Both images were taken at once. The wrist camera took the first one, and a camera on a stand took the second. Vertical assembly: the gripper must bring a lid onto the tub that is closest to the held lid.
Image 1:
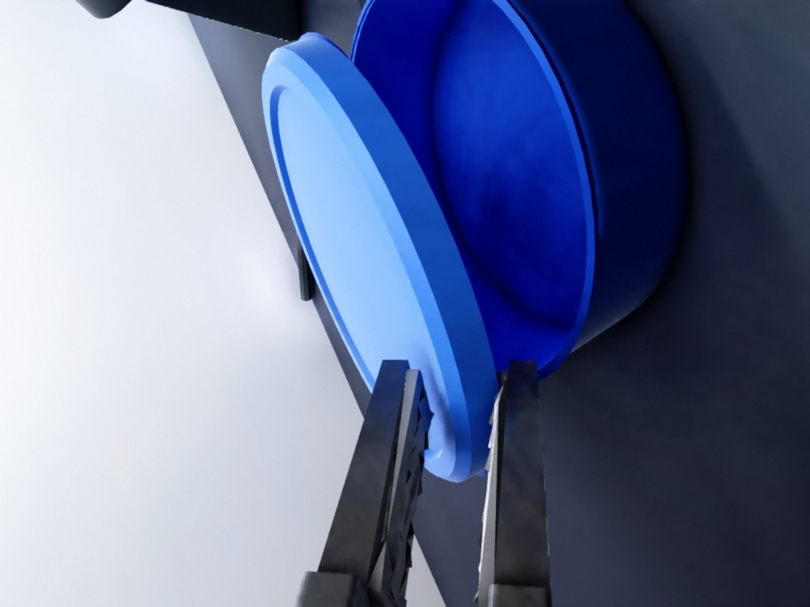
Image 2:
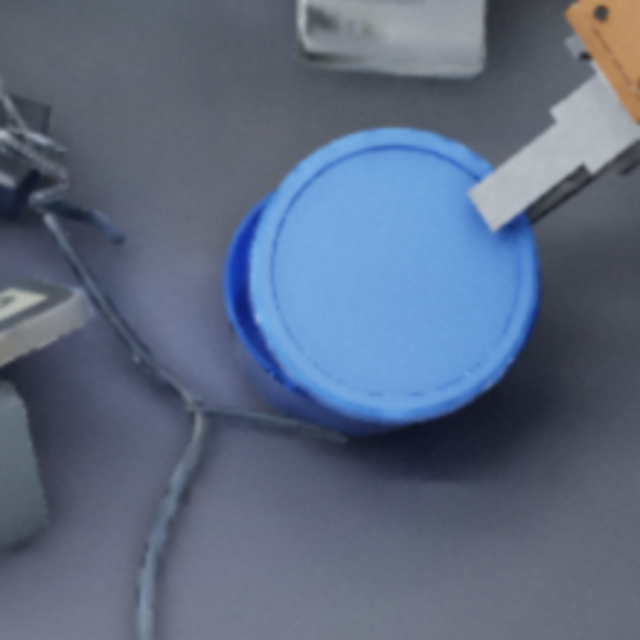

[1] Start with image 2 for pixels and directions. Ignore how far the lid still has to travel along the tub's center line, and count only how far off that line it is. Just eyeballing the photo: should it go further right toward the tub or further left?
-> It should go further left.
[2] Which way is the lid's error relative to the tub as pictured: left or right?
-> Right
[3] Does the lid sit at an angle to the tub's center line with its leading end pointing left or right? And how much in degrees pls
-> 2° left
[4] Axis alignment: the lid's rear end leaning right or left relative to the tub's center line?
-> right
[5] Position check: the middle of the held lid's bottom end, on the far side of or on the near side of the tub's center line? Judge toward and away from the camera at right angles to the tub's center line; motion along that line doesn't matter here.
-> near side
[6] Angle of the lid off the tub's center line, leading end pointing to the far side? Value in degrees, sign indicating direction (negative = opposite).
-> 11
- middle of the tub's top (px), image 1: (446, 182)
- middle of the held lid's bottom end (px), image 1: (386, 263)
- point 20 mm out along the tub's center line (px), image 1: (363, 207)
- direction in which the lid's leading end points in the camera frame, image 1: [0.89, -0.38, 0.23]
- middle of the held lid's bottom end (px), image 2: (393, 278)
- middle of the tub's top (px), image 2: (358, 282)
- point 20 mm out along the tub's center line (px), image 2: (363, 251)
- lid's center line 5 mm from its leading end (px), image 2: (394, 273)
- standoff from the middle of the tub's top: 17 mm
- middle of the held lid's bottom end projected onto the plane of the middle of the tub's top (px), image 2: (389, 305)
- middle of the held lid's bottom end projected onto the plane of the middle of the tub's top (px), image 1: (453, 240)
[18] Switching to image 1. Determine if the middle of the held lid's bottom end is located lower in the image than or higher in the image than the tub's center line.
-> lower
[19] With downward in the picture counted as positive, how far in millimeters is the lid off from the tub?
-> +12 mm
